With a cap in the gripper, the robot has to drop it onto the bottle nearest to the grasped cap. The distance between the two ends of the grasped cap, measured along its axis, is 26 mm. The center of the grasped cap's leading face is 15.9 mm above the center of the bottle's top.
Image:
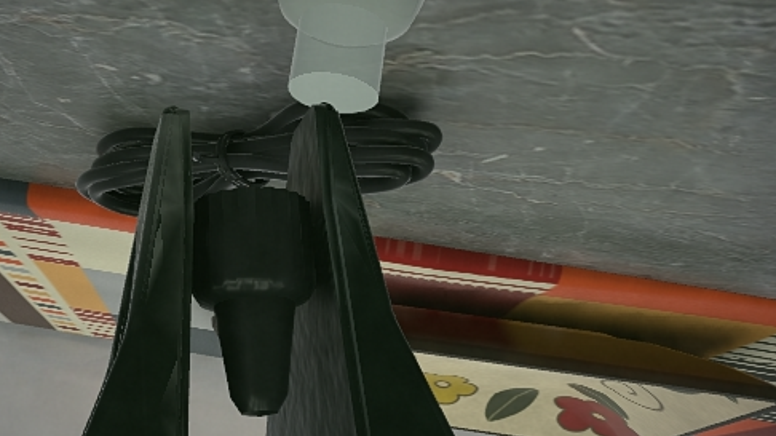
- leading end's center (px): (249, 207)
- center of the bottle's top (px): (333, 93)
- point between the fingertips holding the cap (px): (234, 147)
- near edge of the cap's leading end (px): (250, 185)
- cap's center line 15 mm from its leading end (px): (255, 324)
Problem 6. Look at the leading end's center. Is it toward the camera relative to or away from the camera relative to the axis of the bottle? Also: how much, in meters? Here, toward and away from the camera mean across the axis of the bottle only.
away, 0.003 m
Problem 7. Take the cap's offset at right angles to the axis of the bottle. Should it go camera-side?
Yes.
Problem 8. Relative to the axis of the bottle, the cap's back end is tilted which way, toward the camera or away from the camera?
toward
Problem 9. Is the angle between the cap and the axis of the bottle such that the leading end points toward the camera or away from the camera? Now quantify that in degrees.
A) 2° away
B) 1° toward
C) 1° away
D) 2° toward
A
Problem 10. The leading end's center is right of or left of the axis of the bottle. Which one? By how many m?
left, 0.008 m
